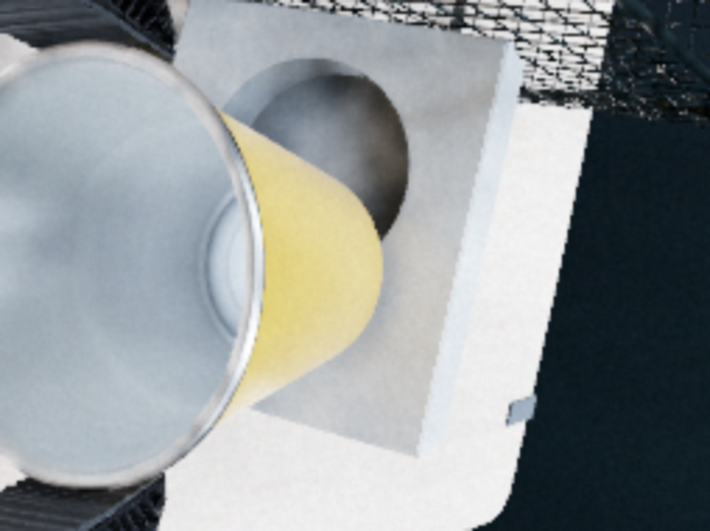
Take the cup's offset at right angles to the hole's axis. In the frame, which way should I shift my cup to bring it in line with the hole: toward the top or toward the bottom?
top

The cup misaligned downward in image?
Yes
